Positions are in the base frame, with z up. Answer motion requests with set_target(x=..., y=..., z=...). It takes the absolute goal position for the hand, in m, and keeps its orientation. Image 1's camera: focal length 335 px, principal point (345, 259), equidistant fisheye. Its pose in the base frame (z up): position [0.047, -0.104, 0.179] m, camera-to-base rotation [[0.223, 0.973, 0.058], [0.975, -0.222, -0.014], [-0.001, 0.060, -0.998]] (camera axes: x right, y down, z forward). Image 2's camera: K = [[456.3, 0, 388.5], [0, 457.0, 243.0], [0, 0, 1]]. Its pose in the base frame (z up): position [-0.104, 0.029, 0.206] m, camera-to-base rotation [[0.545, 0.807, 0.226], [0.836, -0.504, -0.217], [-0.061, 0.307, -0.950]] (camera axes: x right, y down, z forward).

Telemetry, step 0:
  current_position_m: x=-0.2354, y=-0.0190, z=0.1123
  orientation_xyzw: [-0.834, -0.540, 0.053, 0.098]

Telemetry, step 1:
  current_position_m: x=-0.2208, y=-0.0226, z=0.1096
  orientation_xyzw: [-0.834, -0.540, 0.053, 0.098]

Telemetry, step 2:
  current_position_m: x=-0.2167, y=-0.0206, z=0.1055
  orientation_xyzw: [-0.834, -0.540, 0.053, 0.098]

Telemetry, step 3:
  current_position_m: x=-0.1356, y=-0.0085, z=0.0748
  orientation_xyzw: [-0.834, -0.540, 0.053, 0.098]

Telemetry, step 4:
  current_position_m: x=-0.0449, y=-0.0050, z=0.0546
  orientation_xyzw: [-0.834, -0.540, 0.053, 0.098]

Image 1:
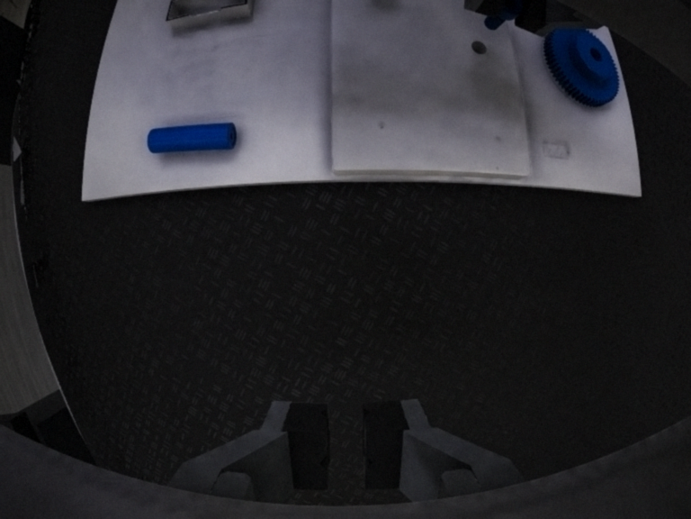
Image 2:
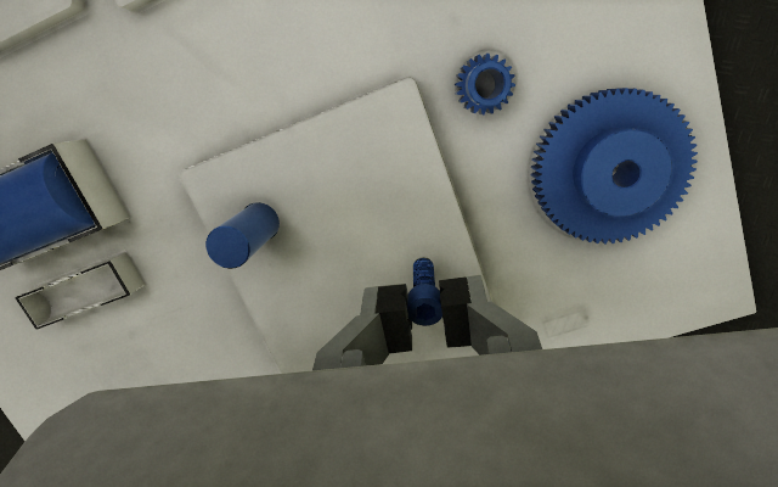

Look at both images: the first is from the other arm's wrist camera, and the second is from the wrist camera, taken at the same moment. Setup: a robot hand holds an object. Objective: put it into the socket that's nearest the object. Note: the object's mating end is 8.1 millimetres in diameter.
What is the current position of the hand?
x=-0.0449, y=-0.0050, z=0.0546
